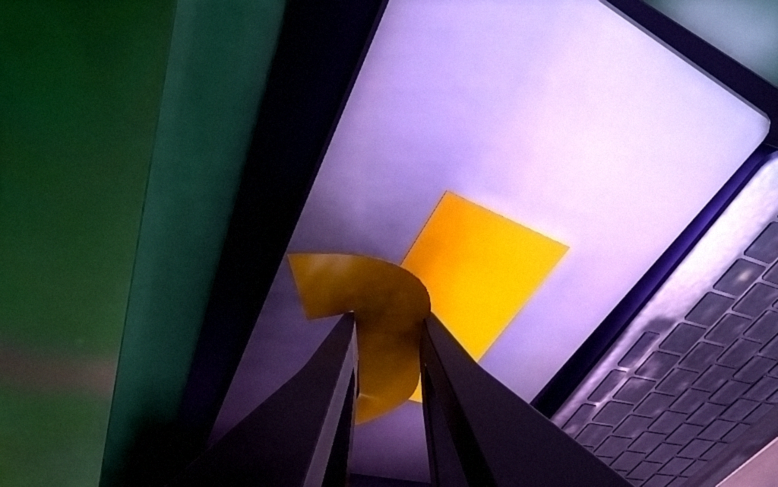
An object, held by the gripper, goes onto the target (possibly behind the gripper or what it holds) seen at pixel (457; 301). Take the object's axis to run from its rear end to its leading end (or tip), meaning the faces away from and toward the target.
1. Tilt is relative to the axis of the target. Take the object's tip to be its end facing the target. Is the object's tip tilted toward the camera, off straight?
Yes.
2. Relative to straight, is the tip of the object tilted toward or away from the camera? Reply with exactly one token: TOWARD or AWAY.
TOWARD
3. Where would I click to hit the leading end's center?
(375, 354)
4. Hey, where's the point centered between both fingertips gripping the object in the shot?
(388, 328)
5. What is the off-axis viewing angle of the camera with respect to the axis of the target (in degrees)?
43°
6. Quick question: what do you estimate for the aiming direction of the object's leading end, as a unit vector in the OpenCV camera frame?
[-0.17, -0.76, 0.63]
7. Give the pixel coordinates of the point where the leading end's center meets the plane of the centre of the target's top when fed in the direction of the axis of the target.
(369, 315)
